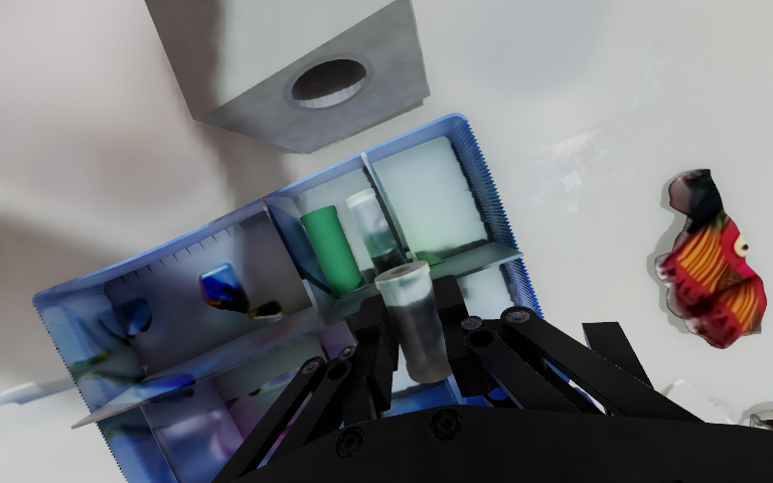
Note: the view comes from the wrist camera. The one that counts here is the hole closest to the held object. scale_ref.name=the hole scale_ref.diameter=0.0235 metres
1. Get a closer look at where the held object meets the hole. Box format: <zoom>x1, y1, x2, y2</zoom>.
<zoom>160, 13, 630, 483</zoom>
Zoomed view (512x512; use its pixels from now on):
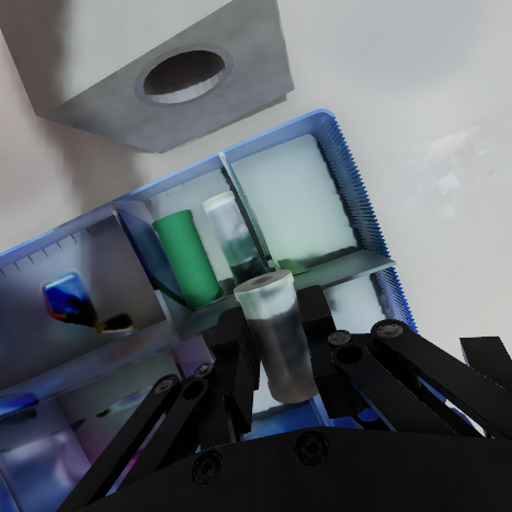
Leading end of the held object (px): (261, 280)
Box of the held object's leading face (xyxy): [233, 269, 290, 292]
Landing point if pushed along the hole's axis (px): (190, 88)
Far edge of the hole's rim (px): (192, 98)
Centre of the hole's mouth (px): (185, 80)
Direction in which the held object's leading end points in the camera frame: [-0.34, -0.94, -0.07]
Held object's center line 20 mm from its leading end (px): (282, 339)
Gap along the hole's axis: 0.0615 m
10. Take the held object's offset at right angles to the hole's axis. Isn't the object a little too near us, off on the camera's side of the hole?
No
